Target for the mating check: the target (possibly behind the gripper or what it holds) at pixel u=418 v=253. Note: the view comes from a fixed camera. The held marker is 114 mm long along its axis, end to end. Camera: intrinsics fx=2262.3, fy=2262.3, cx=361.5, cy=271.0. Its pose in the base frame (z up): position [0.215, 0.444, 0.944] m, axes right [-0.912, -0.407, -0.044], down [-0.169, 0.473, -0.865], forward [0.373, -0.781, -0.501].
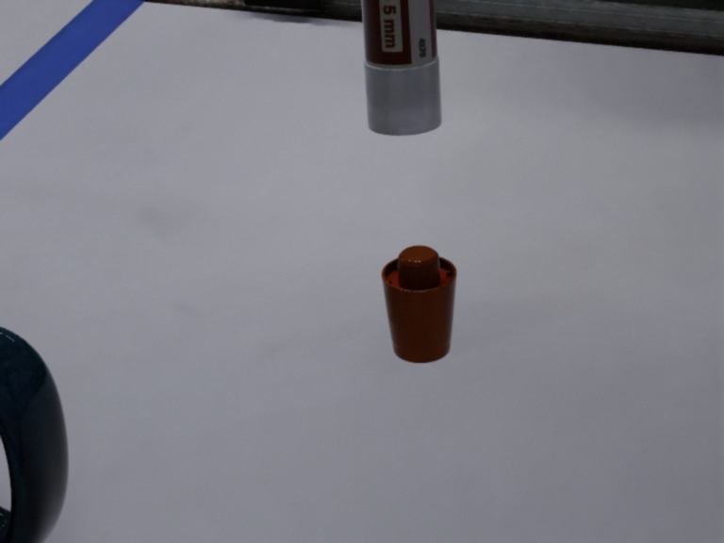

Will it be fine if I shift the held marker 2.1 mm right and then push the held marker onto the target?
No. Tilt the held marker's top 9° toward the camera, pivoting on its leading end. Then make that move, and slide it straight on.
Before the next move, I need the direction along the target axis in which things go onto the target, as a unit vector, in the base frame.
[0.00, 0.00, -1.00]
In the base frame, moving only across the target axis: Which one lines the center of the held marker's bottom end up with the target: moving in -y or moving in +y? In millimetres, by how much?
-y, 1.2 mm
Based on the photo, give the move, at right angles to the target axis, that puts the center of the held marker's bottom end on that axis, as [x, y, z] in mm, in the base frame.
[-1.7, -1.2, 0.0]
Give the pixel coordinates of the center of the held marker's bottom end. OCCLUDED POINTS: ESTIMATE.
(405, 124)
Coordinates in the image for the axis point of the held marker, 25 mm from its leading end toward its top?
(399, 24)
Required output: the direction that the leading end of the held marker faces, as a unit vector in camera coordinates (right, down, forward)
[0.06, 0.93, 0.36]
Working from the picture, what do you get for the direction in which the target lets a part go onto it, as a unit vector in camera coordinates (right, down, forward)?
[0.04, 0.86, 0.50]
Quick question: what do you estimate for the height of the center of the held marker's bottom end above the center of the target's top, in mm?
36.1 mm
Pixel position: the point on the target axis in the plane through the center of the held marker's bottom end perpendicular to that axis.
(413, 123)
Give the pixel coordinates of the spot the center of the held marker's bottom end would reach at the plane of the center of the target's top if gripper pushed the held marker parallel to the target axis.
(410, 254)
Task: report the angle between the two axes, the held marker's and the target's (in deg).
9°
